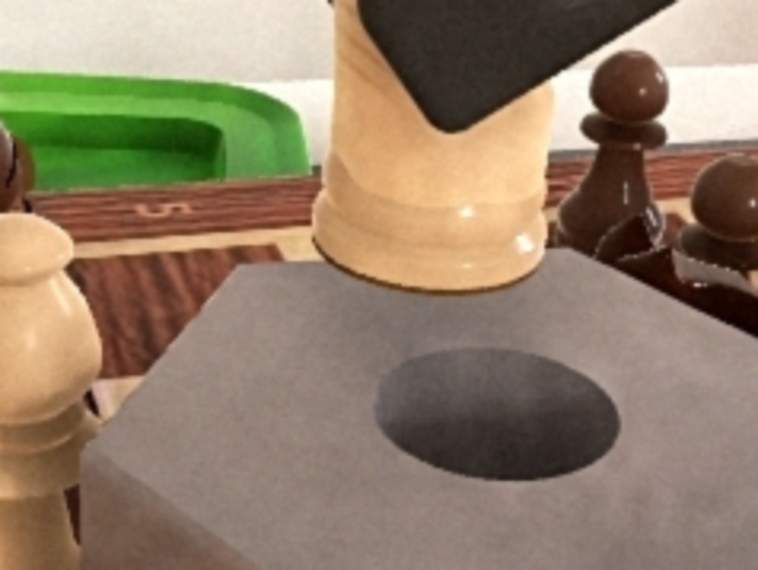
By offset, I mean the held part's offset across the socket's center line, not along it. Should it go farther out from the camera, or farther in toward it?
Farther in toward the camera, 9.2 mm.
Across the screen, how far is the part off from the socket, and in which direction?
6.5 mm to the left
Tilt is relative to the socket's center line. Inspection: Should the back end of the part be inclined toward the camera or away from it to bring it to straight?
The back end should be inclined 2° toward the camera.
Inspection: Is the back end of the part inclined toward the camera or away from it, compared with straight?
The back end is inclined 2° away from the camera.
